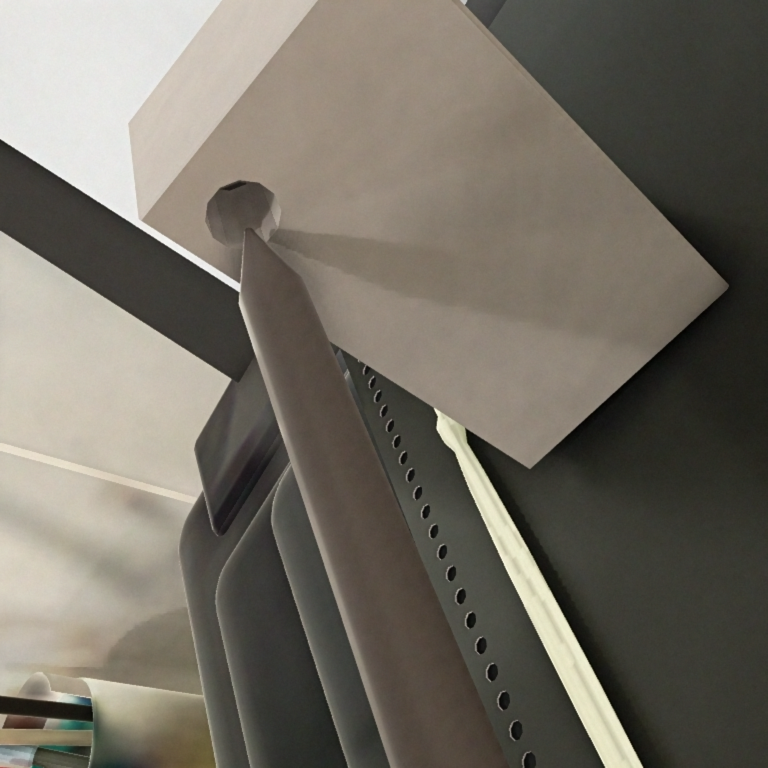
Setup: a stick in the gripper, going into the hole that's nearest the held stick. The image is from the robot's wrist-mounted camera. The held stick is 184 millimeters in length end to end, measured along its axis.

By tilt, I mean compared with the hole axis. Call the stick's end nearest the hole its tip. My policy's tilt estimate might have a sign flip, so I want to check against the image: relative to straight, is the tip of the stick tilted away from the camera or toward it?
The tip is tilted toward the camera.
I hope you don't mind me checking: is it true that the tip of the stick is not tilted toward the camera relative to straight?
No
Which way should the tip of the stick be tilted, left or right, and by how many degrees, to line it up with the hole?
Right, 2 degrees
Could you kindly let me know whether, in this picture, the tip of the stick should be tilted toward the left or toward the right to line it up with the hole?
The tip should be tilted toward the right.
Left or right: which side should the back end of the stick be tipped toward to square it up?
Left
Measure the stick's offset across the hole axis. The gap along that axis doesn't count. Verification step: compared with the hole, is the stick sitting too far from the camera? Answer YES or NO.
YES
